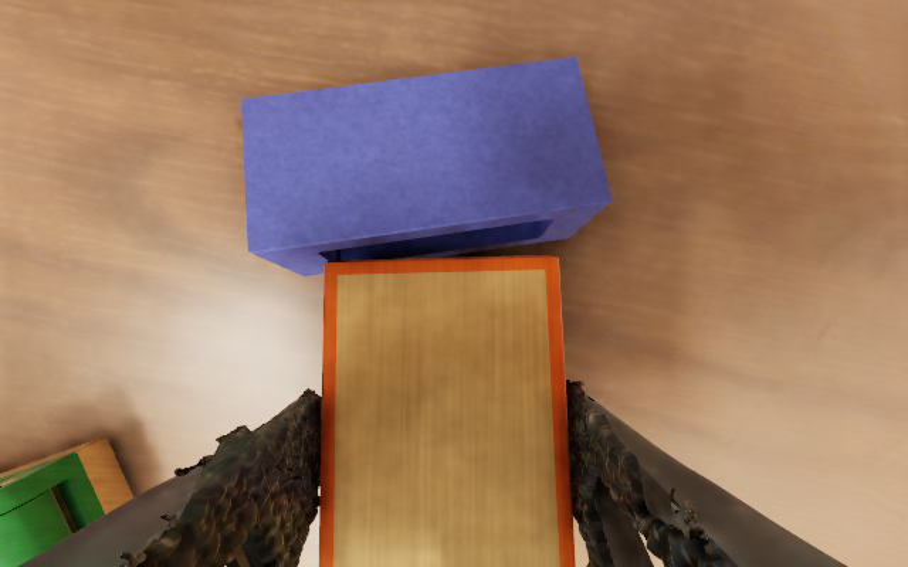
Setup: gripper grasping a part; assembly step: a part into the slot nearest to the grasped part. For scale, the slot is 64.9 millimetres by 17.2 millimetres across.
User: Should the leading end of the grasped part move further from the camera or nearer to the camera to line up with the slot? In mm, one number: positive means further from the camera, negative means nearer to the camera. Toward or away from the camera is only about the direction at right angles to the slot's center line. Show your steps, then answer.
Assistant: Leading end at (442, 262), slot at (438, 244)
Gap along the axis ≈ 5.4 mm
Pushed straight in, it lands at (439, 244)
Its miss has a component of 0.0 px nearer to the camera
Scale that way ≈ 1.0 px/mm
Offset = 0.0 / 1.0 = 0.0 mm
Answer: 0.0

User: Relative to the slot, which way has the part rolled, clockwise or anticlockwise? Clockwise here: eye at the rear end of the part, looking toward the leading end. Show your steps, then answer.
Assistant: Across its leading end, its midline runs from (334, 264) to (551, 259)
Matched to the slot, that would run from (332, 264) to (550, 260)
So it's rolled about 2° anticlockwise
Answer: anticlockwise

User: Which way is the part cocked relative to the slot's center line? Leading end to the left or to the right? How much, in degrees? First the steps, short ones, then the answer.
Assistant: Leading end at (442, 262)
50 mm back along its center line: (445, 441)
If it were straight, that would be at (469, 443)
The difference has a component of 23.6 px to the left
At about 3.7 px/mm, that's 23.6 / 3.7 = 6.4 mm
Its rear end leans asin(6.4 / 50) = 7° that way, so its leading end points to the right
Answer: 7° right

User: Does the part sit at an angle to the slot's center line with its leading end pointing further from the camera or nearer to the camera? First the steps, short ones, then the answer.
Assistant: If it were straight, the part would be seen about 76° from end-on
It's seen about 80° from end-on
Its rear end leans 80 - 76 = 4° further from the camera, so its leading end points nearer to the camera
Answer: nearer

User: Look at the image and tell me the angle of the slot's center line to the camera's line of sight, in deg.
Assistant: 73

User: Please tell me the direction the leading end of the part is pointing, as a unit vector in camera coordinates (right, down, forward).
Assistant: [-0.02, -0.99, 0.10]
